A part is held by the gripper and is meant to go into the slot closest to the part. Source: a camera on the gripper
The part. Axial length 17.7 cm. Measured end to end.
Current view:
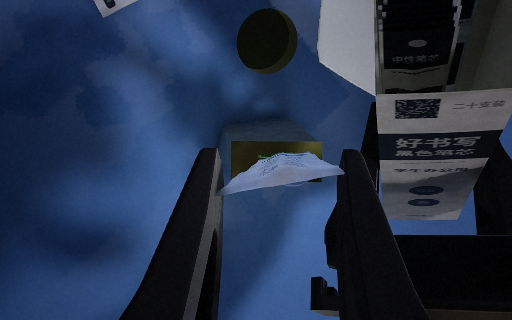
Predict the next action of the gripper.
It's lined up and straight, so slide it straight in.
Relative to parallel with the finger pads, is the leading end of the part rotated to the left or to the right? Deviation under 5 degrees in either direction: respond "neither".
neither
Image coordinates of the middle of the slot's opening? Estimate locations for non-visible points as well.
[284, 155]
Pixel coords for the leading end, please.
[284, 155]
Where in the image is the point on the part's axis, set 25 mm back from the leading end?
[284, 157]
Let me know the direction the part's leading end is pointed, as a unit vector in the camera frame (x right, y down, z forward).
[0.06, -0.04, 1.00]
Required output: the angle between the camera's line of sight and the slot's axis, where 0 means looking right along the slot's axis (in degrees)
2
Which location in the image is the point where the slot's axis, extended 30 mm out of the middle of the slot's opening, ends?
[285, 156]
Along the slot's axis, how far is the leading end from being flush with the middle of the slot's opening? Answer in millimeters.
Can't tell exactly when looking along the axis: about 0 to 29 mm. A look from the side would help.
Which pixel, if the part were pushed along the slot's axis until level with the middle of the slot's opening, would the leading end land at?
[283, 154]
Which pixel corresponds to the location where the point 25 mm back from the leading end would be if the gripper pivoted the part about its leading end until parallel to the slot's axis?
[284, 157]
